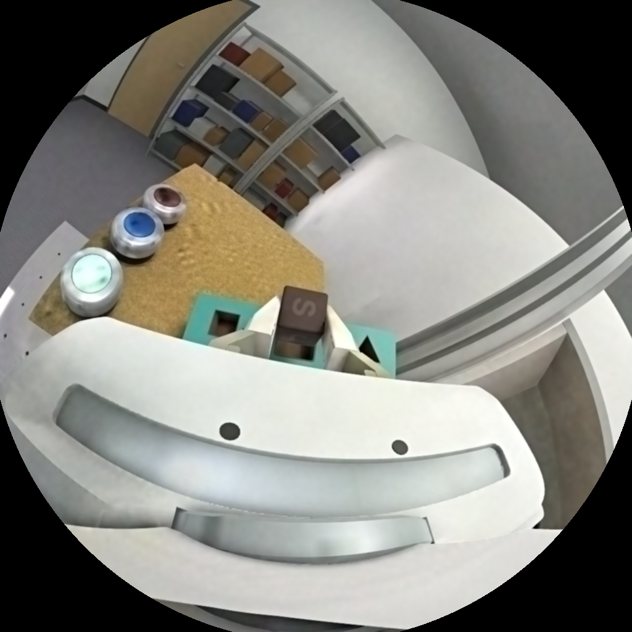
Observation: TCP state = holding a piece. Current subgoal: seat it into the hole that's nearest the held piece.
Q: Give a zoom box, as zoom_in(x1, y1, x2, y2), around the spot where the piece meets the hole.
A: zoom_in(260, 280, 360, 380)
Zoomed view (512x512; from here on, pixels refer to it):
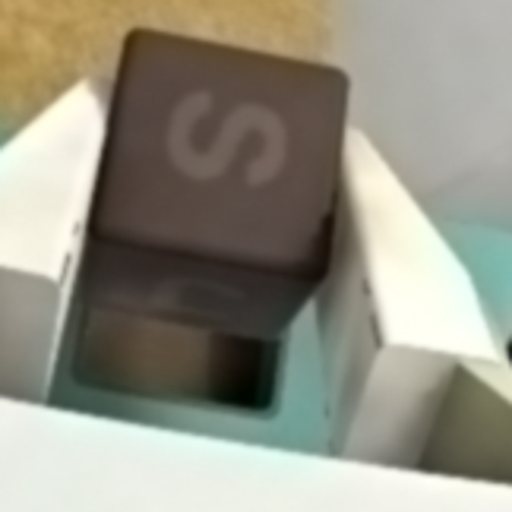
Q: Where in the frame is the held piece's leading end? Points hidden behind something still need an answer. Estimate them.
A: (192, 231)
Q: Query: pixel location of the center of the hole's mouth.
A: (190, 303)
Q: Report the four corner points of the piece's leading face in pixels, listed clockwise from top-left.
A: (111, 122), (302, 160), (279, 345), (74, 307)
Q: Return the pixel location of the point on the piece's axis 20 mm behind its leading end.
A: (212, 180)
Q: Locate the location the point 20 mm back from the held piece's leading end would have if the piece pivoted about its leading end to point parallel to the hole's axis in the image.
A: (212, 178)
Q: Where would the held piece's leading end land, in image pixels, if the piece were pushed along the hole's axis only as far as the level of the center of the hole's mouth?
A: (172, 286)
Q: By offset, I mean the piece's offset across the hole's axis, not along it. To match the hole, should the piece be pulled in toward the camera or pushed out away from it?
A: Pulled in
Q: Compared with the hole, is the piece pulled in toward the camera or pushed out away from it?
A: Pushed out
